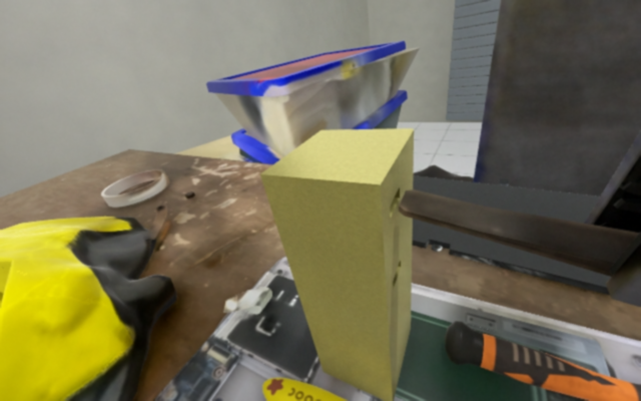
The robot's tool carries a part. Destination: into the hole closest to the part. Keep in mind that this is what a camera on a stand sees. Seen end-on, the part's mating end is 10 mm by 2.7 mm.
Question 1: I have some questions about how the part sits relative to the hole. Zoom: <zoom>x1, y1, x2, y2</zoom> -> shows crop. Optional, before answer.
<zoom>340, 110, 530, 300</zoom>
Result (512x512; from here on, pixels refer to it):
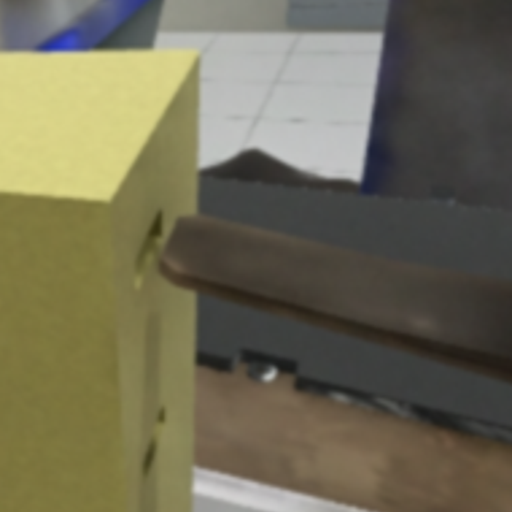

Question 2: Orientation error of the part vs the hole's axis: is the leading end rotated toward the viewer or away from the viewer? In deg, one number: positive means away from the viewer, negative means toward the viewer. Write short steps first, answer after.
If it were straight, the part would be seen about 79° from end-on
It's seen about 80° from end-on
Its back end leans 80 - 79 = 1° away from the viewer, so its leading end points toward the viewer
So: -1

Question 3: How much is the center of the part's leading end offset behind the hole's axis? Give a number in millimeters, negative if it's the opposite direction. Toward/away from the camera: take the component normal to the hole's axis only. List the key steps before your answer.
Leading end at x=167, y=243, hole at x=149, y=248
Gap along the axis ≈ 1.5 mm
Pushed straight in, it lands at x=154, y=242
Its miss has a component of 4.2 px away from the viewer
Scale that way ≈ 1.95 px/mm
Offset = 4.2 / 1.95 = 2.2 mm
So: +2.2

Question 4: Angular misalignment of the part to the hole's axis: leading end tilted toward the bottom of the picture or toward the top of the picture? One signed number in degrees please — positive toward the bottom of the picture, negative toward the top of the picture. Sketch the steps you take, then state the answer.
Leading end at x=167, y=243
30 mm back along its center line: x=487, y=319
If it were straight, that would be at x=498, y=280
The difference has a component of 40.1 px toward the bottom of the picture
At about 10.76 px/mm, that's 40.1 / 10.76 = 3.7 mm
Its back end leans asin(3.7 / 30) = 7° that way, so its leading end points toward the top of the picture
So: -7

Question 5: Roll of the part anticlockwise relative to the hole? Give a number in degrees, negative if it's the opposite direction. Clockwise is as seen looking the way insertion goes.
+9
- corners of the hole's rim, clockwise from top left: x=161, y=206, x=162, y=237, x=136, y=293, x=135, y=260
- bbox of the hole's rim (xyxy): [135, 206, 162, 293]
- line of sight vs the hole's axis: 78 degrees
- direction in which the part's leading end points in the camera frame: [-0.86, -0.24, 0.44]
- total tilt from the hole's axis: 7 degrees
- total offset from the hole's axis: 2.3 mm
